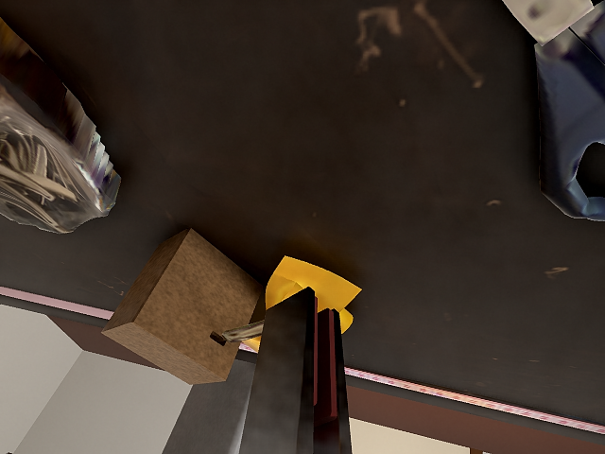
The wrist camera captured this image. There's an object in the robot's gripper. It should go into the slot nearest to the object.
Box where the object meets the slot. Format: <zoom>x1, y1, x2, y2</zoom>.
<zoom>180, 290, 280, 390</zoom>
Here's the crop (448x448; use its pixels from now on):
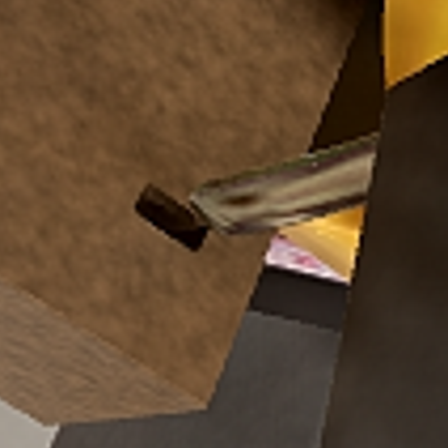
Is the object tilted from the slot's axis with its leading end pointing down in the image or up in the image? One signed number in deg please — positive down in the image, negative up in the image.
1
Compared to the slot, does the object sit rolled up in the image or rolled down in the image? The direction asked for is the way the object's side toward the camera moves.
Up
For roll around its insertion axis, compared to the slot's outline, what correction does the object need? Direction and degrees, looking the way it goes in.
Counterclockwise 12°
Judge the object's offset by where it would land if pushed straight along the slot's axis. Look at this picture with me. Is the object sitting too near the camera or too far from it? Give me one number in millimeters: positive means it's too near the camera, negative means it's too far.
-1.7 mm
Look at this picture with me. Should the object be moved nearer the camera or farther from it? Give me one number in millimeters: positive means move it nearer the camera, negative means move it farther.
+1.7 mm
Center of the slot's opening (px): (172, 218)
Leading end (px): (203, 214)
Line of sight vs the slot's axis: 35 deg
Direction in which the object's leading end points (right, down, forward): [-0.72, 0.31, 0.61]
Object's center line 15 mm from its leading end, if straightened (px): (293, 194)
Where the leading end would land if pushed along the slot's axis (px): (186, 218)
